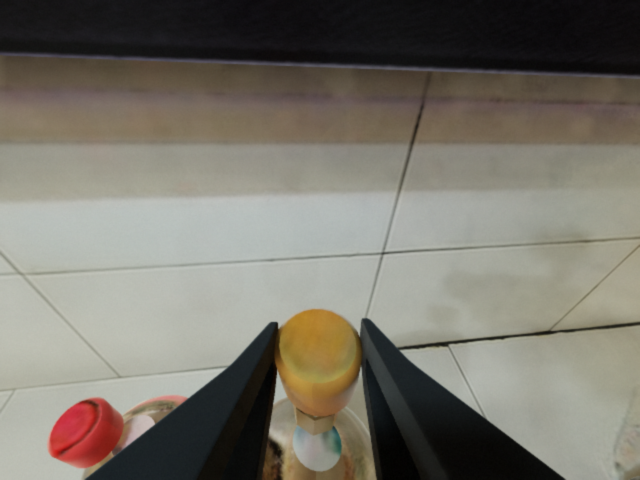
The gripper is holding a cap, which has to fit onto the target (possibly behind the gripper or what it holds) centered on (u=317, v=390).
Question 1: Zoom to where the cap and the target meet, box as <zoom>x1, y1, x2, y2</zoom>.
<zoom>240, 290, 420, 470</zoom>
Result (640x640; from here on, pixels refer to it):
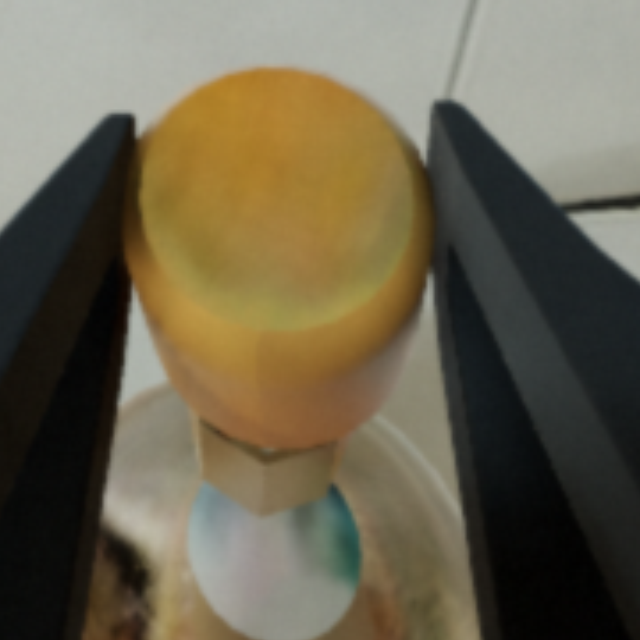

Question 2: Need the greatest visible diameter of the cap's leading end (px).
284 px

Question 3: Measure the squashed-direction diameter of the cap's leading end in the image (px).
269 px

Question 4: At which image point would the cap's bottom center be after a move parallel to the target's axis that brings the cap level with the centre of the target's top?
(272, 403)

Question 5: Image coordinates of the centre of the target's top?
(276, 358)

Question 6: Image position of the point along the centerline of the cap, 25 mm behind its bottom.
(290, 203)

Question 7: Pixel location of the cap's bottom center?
(283, 294)

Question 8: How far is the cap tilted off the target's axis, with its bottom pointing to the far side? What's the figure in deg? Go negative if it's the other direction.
3

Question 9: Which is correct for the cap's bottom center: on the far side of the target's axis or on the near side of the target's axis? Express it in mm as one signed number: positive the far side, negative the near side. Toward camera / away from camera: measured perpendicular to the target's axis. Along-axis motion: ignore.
-6.3

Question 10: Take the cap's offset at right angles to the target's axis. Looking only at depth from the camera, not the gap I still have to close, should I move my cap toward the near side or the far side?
Toward the far side.

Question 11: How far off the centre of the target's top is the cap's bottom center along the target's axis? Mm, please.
36.6 mm
